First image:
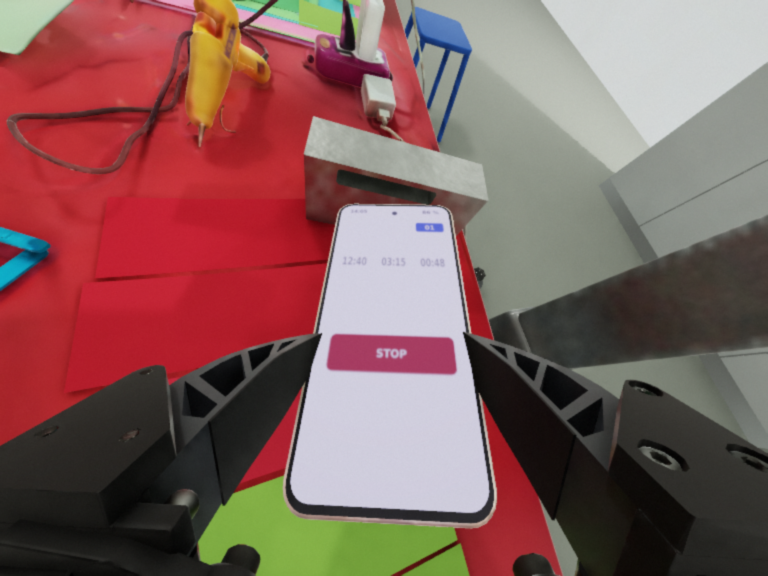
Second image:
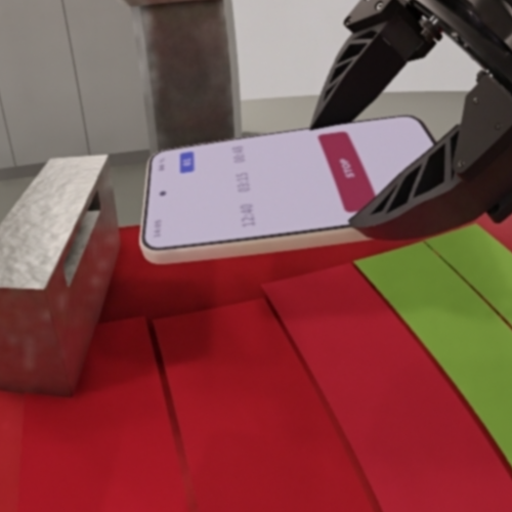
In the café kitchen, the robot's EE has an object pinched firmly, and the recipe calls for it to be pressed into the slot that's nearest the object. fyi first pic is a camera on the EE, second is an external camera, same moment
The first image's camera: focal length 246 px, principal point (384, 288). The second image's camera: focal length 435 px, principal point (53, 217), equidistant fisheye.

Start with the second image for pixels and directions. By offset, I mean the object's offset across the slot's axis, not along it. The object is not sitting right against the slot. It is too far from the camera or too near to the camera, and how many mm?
Too near to the camera, by 6.2 mm.
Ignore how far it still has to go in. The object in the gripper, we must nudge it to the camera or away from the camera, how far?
Away from the camera, 6.2 mm.
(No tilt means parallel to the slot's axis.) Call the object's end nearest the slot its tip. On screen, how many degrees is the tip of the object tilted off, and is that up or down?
6°, down
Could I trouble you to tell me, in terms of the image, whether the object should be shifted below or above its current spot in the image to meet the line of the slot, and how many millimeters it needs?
Below, 15.1 mm
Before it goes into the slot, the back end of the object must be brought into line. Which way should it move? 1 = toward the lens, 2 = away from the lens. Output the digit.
2
